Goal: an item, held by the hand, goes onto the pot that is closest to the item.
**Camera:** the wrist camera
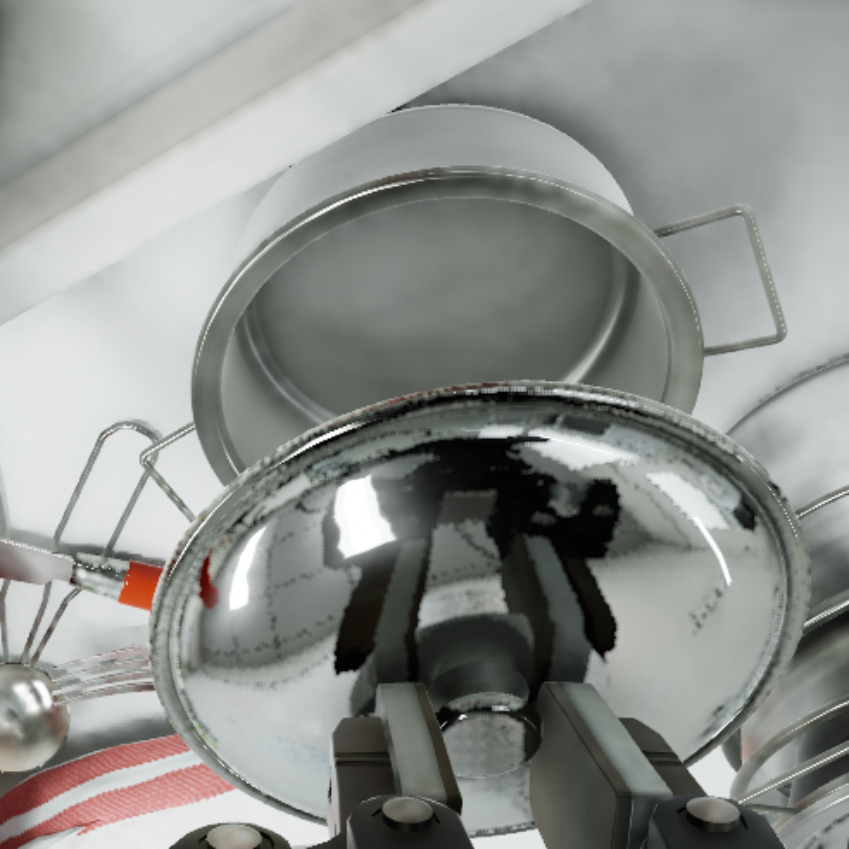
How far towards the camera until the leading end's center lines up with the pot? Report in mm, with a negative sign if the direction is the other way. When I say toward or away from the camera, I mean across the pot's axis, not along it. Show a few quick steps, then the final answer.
Leading end at [468, 646], pot at [440, 407]
Gap along the axis ≈ 72.7 mm
Pushed straight on, it lands at [440, 343]
Its miss has a component of 63.9 px towards the camera
Scale that way ≈ 4.16 px/mm
Offset = 63.9 / 4.16 = 15.4 mm
Final answer: -15.4
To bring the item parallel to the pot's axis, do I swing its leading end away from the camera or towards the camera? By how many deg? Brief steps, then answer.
Leading end at [468, 646]
10 mm back along its center line: [476, 697]
If it were straight, that would be at [473, 700]
The difference has a component of 2.9 px towards the camera
At about 4.09 px/mm, that's 2.9 / 4.09 = 0.7 mm
Its rear end leans asin(0.7 / 10) = 4° that way, so its leading end points away from the camera
Final answer: Towards, 4°
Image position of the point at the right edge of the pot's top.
[705, 374]
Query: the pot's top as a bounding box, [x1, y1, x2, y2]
[189, 169, 706, 576]
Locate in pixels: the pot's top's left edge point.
[195, 438]
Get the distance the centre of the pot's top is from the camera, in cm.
24.1 cm
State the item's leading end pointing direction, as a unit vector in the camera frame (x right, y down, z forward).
[0.00, -0.74, 0.67]
